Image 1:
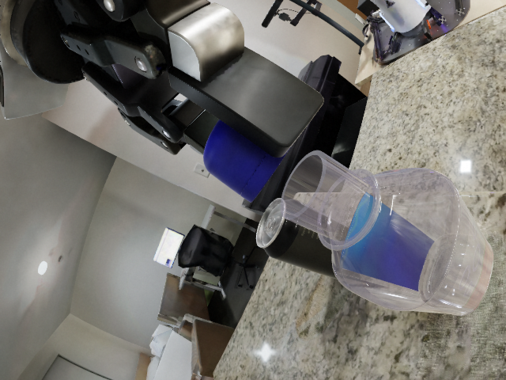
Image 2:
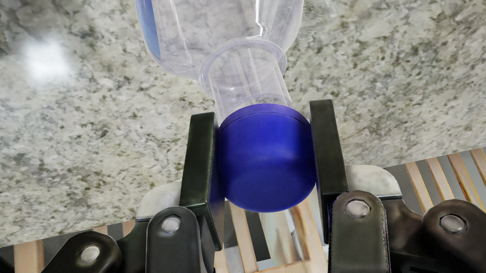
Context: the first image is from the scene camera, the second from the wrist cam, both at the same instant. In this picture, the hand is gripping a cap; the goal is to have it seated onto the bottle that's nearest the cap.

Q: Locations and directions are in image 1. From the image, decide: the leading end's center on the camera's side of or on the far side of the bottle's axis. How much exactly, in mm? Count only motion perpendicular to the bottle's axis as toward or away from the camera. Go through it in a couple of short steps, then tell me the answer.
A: Image 1: leading end at (277, 162), bottle at (301, 183)
Image 2: leading end at (264, 138), bottle at (257, 118)
Let g be the gap along the axis, d the offset away from image 1's camera, and s the offset downward in image 1
s ≈ -2.4 mm
In image 1 it looks 9.6 mm out along the axis: 0.91 g + 0.42 d + 0.01 s = 9.6
In image 2 it looks 0.2 mm across the axis (right is positive): -0.88 d - 0.47 s = 0.2
Solving: g = 10.1 mm, d = 1.1 mm
So: Far side, 1.1 mm

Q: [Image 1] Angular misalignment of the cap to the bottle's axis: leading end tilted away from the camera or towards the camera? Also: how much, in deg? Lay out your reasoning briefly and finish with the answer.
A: If it were straight, the cap would be seen about 73° from end-on
It's seen about 88° from end-on
Its rear end leans 88 - 73 = 15° away from the camera, so its leading end points towards the camera
So: Towards, 15°

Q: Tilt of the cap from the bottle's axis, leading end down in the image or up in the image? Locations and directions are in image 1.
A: Down

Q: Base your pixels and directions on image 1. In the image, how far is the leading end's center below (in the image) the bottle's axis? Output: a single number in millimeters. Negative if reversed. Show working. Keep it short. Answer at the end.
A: Leading end at (277, 162), bottle at (301, 183)
Gap along the axis ≈ 10.2 mm
Pushed straight on, it lands at (303, 176)
Its miss has a component of 7.3 px up in the image
Scale that way ≈ 3.02 px/mm
Offset = 7.3 / 3.02 = 2.4 mm
So: -2.4

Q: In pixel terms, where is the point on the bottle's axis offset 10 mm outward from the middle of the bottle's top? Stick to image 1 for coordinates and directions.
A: (275, 170)

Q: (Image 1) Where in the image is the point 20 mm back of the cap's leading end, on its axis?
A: (226, 128)

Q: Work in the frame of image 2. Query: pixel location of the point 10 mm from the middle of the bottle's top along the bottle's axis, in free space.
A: (265, 142)

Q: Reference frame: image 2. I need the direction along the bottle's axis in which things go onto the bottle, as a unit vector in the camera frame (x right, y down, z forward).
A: [-0.23, -0.81, 0.55]

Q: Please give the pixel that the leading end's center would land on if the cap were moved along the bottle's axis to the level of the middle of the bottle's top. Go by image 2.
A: (256, 113)
